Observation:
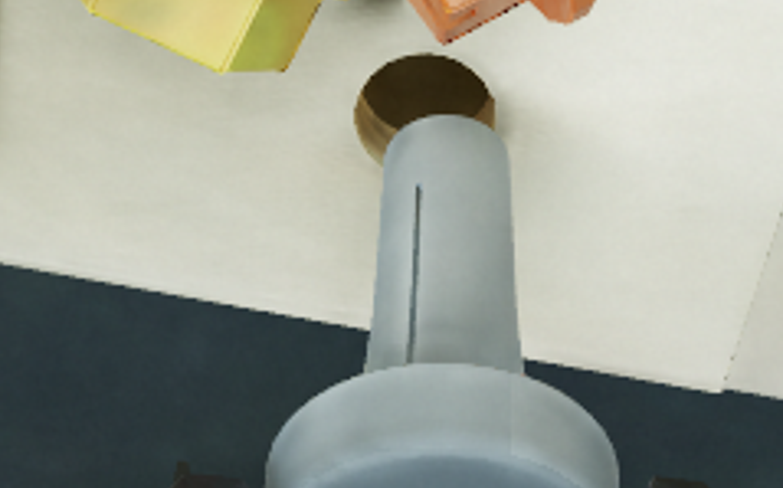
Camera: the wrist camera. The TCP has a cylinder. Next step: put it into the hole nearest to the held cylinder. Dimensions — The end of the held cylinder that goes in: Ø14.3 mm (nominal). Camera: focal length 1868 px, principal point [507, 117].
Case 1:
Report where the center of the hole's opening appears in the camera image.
[425, 118]

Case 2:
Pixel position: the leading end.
[447, 160]

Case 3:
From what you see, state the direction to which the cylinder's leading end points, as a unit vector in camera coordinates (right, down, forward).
[-0.02, -0.64, 0.77]

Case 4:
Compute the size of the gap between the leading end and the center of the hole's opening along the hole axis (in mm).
7.7 mm

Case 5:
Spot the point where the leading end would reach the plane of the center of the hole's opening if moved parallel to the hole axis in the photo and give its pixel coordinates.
[447, 130]

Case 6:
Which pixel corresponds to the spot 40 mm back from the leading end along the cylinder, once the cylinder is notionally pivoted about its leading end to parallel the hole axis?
[447, 359]

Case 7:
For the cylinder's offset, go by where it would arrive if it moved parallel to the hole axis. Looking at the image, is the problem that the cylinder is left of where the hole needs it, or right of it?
It's right of it.

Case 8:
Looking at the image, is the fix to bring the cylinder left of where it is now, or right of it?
The fix is to bring it left.

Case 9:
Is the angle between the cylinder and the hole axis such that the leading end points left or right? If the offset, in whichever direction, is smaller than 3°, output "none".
none

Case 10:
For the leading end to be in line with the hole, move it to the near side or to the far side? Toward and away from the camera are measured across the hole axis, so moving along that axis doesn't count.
Near side

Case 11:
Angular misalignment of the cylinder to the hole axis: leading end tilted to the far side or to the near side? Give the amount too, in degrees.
Near side, 13.9°

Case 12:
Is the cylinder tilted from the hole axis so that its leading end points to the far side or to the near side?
Near side
